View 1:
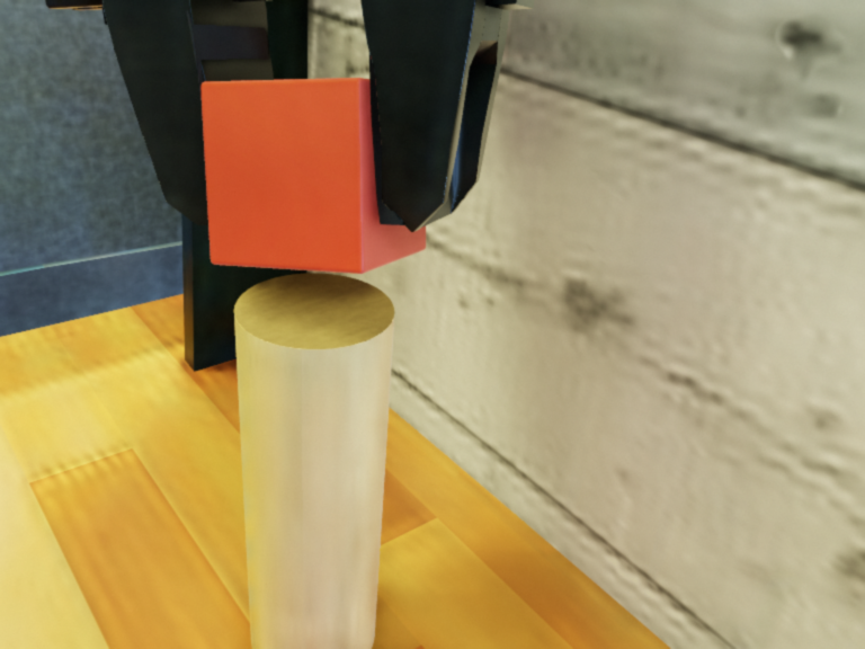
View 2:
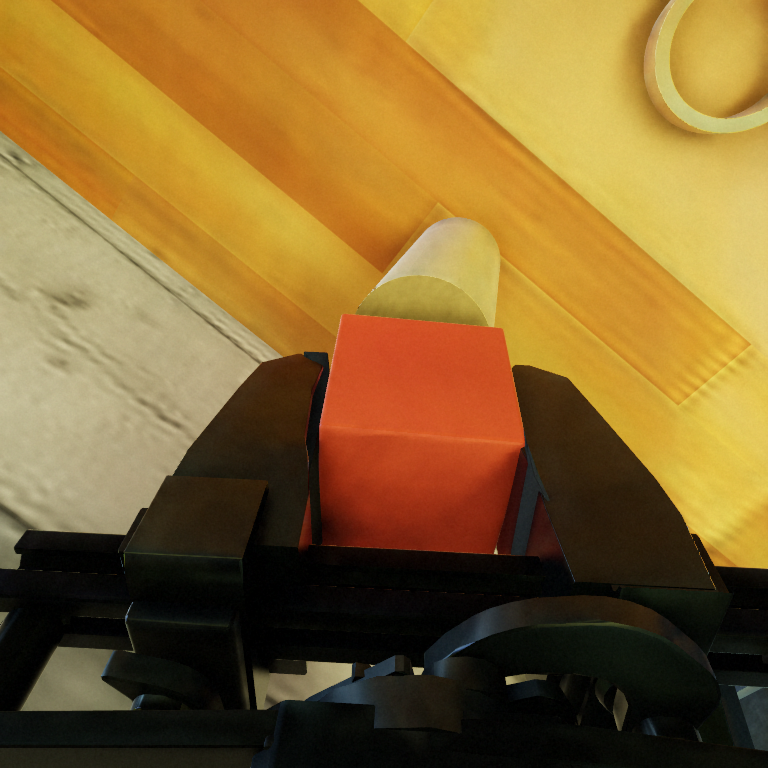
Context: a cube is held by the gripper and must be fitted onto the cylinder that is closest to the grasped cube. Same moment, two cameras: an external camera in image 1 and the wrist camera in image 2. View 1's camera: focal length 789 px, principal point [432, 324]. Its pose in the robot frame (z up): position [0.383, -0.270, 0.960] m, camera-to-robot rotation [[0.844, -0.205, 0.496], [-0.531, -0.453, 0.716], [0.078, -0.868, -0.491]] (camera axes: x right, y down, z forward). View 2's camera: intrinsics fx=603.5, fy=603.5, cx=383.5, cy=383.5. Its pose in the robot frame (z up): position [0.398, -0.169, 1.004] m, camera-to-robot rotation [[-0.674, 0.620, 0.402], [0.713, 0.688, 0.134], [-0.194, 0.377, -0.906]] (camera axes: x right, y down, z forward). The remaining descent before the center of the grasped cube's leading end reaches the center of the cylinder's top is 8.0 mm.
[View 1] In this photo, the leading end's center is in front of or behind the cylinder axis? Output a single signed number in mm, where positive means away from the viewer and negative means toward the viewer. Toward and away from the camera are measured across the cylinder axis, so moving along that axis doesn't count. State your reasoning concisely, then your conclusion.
View 1: leading end at [324, 257], cylinder at [315, 307]
View 2: leading end at [414, 384], cylinder at [418, 346]
Let g be the gap along the axis, d the offset away from view 1's camera, and s the offset to the right in view 1
s ≈ 1.5 mm
In view 1 it looks 9.3 mm out along the axis: 0.88 g + 0.48 d = 9.3
In view 2 it looks 2.1 mm across the axis (right is positive): 0.67 d - 0.74 s = 2.1
Solving: g = 8.0 mm, d = 4.8 mm
So: +4.8
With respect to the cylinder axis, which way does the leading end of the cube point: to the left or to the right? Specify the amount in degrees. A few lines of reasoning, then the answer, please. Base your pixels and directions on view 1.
Leading end at [324, 257]
30 mm back along its center line: [319, 87]
If it were straight, that would be at [326, 92]
The difference has a component of 7.5 px to the left
At about 5.94 px/mm, that's 7.5 / 5.94 = 1.3 mm
Its back end leans asin(1.3 / 30) = 2° that way, so its leading end points to the right
So: Right, 2°
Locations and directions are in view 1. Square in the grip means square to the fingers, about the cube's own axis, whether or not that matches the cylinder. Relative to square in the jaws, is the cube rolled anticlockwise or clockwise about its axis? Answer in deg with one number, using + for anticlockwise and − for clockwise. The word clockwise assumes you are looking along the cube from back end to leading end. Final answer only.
-3
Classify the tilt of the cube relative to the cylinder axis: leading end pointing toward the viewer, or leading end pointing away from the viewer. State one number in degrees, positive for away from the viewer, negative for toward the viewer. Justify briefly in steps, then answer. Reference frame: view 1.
If it were straight, the cube would be seen about 65° from end-on
It's seen about 81° from end-on
Its back end leans 81 - 65 = 16° away from the viewer, so its leading end points toward the viewer
So: -16
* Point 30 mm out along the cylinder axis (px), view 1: [316, 147]
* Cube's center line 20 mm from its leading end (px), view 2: [413, 456]
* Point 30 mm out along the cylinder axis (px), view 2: [391, 407]
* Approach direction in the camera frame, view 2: [0.19, -0.38, 0.91]
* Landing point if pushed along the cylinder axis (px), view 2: [419, 369]
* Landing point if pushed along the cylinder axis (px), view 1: [324, 295]
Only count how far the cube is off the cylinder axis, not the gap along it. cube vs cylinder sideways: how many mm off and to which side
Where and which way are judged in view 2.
2.0 mm, right
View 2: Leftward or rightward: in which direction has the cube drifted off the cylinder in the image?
Rightward
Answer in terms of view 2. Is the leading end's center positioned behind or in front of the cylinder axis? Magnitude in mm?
Behind, 4.6 mm
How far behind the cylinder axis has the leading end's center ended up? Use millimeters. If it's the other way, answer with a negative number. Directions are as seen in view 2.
+4.6
